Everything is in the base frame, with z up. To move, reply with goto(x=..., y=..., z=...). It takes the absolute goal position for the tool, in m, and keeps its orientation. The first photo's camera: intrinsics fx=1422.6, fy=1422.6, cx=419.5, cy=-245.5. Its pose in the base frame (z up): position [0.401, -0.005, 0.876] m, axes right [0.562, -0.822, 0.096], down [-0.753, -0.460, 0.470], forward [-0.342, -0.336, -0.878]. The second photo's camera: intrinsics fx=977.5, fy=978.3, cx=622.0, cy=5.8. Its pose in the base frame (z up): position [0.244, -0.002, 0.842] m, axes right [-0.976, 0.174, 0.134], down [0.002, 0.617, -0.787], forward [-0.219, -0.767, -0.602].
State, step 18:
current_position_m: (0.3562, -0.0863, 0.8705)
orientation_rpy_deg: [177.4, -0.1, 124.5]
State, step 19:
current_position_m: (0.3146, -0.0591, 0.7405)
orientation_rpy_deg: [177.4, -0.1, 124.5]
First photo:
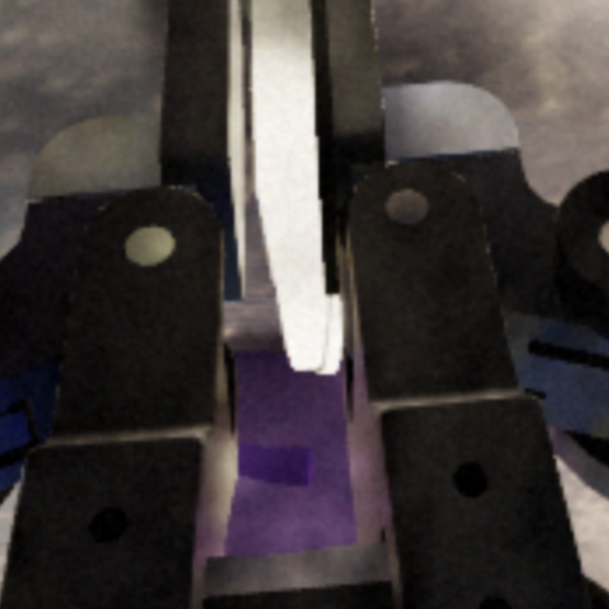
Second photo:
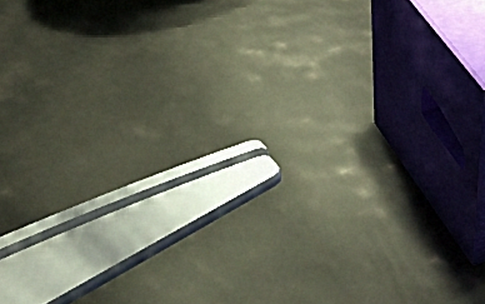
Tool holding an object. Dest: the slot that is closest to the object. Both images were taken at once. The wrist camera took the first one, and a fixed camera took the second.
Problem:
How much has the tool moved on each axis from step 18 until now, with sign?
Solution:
(-0.0416, 0.0272, -0.1300)

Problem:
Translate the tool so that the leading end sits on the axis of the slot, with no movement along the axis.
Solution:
goto(x=0.3128, y=-0.0554, z=0.7390)
